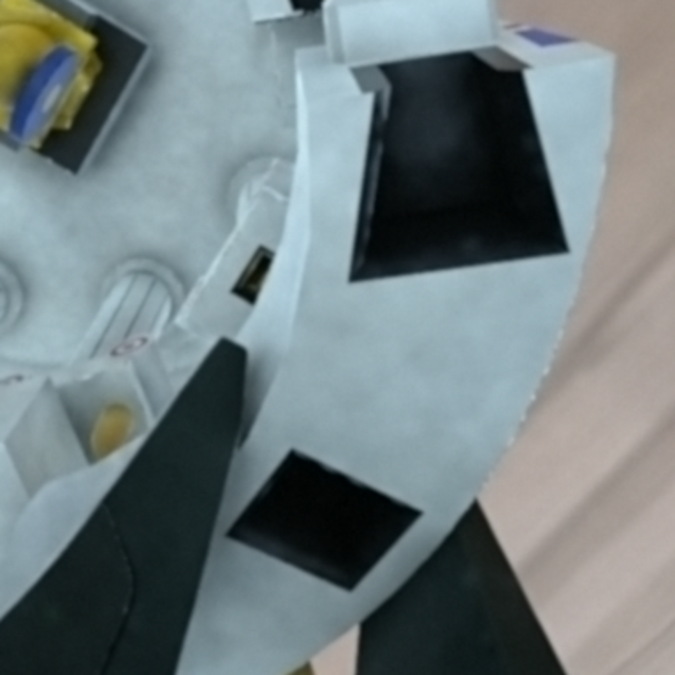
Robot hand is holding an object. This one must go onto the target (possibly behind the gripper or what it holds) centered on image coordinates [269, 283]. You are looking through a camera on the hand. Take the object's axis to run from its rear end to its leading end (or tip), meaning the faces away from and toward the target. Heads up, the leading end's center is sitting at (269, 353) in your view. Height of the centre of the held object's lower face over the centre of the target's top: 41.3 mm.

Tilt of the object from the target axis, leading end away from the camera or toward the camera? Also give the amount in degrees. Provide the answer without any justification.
Toward, 10°

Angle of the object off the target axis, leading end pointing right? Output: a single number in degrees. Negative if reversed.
0

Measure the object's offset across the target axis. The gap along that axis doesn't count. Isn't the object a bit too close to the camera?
Yes

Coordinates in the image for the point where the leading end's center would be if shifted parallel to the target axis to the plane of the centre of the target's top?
(269, 273)

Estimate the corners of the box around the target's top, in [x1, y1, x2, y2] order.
[181, 186, 360, 373]

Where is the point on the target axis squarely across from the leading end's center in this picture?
(269, 365)

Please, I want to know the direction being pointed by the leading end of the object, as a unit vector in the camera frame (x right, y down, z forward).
[0.00, -0.42, 0.91]

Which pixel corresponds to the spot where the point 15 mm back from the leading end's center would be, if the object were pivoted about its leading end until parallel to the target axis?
(269, 398)
